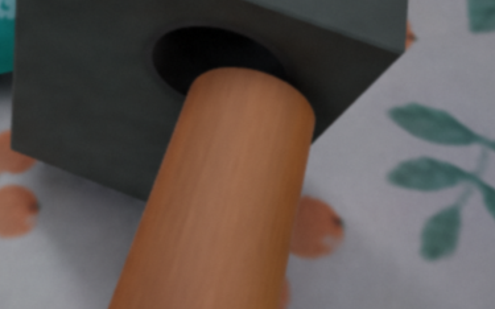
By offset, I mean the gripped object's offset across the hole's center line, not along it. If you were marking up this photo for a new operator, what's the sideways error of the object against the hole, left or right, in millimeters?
Right, 8.6 mm

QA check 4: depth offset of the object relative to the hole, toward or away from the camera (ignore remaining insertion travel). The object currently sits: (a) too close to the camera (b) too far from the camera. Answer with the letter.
b

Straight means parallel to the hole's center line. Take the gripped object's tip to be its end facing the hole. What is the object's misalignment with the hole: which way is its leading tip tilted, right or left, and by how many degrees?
Right, 2 degrees

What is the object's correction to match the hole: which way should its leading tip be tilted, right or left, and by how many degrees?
Left, 2 degrees

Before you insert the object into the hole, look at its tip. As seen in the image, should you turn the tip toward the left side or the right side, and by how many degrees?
The left side, 2 degrees
